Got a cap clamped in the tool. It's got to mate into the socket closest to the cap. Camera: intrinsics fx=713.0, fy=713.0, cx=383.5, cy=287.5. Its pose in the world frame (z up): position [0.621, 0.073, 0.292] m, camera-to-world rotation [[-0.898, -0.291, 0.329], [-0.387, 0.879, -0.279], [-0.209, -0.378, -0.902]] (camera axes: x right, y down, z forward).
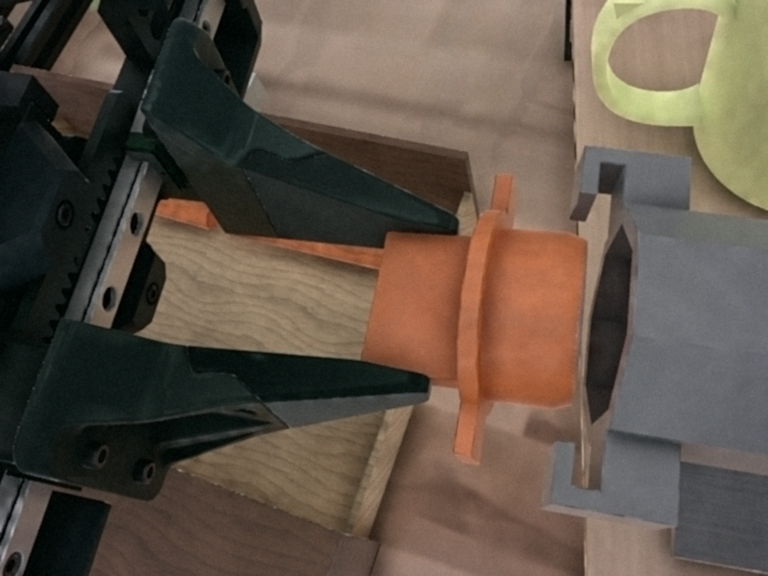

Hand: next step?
Tilt the cap's back end 3 degrees toward the top of the picture and 10 degrees toward the viewer, pivoting on its leading end. Move the cap 0.0019 m toward the viewer. Then guide it straight in.
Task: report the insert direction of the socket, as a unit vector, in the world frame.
[-0.97, -0.22, -0.14]
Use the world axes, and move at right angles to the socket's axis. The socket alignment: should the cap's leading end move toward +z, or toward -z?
+z
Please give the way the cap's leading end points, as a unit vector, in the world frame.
[-0.98, -0.21, 0.04]
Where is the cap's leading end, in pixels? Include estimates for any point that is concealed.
(580, 322)
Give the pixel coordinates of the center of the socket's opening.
(606, 325)
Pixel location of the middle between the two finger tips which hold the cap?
(443, 310)
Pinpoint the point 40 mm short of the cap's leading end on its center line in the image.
(402, 305)
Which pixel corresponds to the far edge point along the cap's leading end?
(582, 321)
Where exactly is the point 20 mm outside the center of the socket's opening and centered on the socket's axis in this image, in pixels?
(511, 311)
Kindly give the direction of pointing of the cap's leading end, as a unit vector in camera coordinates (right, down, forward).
[0.95, 0.08, -0.30]
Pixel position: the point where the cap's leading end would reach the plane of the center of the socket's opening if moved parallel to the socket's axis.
(604, 325)
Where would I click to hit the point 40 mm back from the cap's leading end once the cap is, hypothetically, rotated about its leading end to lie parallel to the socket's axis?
(397, 295)
